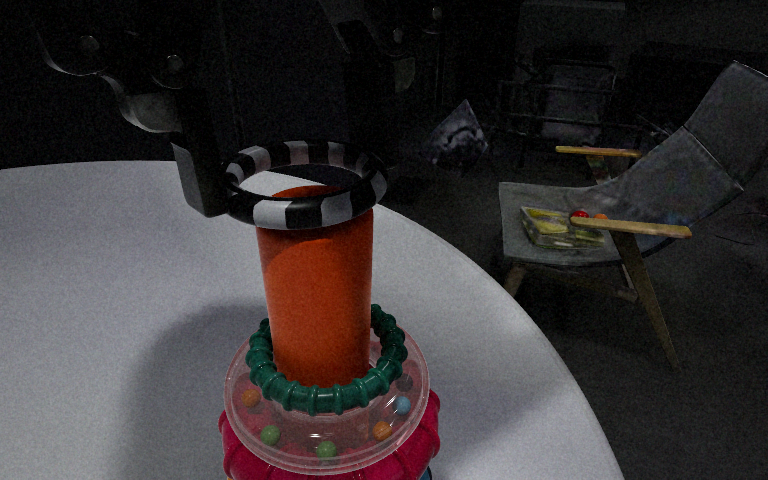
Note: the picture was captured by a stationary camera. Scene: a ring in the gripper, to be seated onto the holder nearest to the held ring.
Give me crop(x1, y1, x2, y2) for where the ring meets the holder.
crop(170, 80, 420, 330)
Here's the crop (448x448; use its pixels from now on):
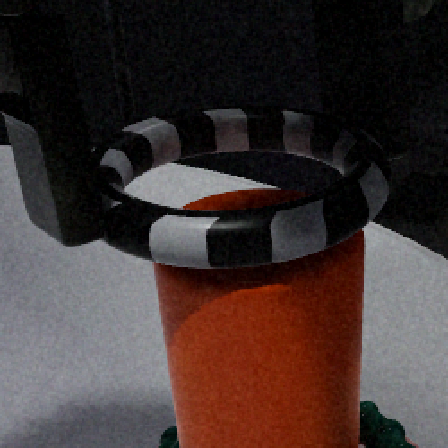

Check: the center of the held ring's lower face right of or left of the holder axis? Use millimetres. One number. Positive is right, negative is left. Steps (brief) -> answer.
Bottom at (235, 201), holder at (258, 226)
Gap along the axis ≈ 1.5 mm
Pushed straight on, it lands at (235, 208)
Its miss has a component of 21.6 px left
Scale that way ≈ 5.22 px/mm
Offset = 21.6 / 5.22 = 4.1 mm
So: -4.1

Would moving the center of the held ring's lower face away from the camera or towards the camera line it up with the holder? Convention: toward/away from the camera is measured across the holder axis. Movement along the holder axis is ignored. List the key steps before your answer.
Bottom at (235, 201), holder at (258, 226)
Gap along the axis ≈ 1.5 mm
Pushed straight on, it lands at (235, 208)
Its miss has a component of 18.8 px away from the camera
Scale that way ≈ 2.3 px/mm
Offset = 18.8 / 2.3 = 8.2 mm
So: towards

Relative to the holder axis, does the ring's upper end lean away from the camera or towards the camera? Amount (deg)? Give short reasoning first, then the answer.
Bottom at (235, 201)
10 mm back along its center line: (231, 153)
If it were straight, that would be at (231, 153)
The difference has a component of 0.1 px towards the camera
At about 2.03 px/mm, that's 0.1 / 2.03 = 0.0 mm
Its upper end leans asin(0.0 / 10) = 0° that way
So: 0 degrees

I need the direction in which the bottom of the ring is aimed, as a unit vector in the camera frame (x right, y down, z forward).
[-0.01, 0.86, 0.52]

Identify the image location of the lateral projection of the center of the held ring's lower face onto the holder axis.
(258, 218)
